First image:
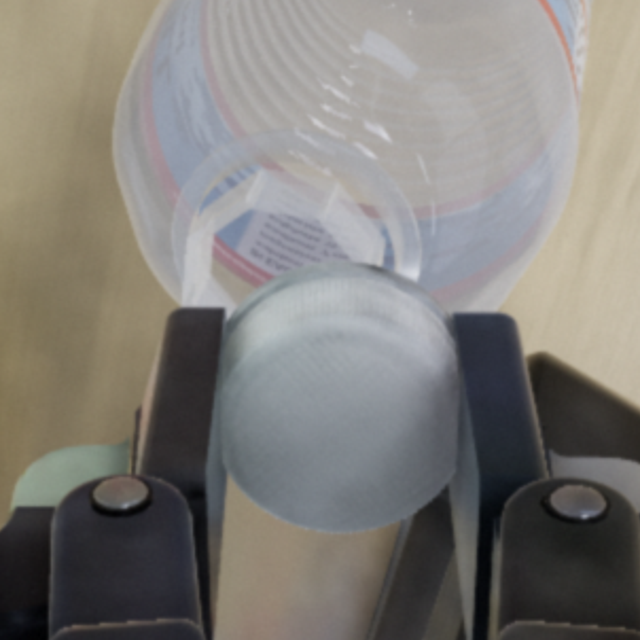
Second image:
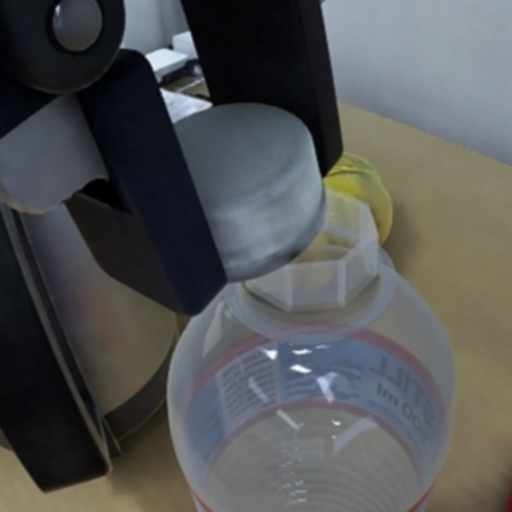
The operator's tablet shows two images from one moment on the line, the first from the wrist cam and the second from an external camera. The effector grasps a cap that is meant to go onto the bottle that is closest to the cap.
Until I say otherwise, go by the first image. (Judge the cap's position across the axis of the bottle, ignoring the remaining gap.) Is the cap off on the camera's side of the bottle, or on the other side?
the other side
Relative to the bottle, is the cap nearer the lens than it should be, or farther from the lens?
Farther
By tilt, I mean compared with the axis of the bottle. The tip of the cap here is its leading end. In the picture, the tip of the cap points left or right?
left
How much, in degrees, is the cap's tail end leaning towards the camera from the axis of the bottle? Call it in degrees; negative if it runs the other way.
4
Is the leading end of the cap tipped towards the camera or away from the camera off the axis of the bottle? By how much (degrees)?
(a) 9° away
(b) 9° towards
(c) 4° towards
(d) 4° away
d
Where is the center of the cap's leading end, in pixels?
(339, 374)
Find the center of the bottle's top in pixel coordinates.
(276, 289)
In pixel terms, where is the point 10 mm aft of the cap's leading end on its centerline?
(341, 419)
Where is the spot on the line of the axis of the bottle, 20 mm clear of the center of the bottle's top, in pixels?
(238, 374)
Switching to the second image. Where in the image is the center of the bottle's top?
(307, 225)
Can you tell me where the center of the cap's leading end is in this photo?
(236, 213)
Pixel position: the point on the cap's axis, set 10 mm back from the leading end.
(220, 164)
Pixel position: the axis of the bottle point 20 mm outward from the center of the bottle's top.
(300, 112)
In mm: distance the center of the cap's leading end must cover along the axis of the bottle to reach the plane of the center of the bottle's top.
4 mm
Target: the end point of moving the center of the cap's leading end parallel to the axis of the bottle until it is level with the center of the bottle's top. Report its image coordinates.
(239, 236)
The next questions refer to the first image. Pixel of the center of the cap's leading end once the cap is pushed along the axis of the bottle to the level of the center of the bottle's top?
(345, 355)
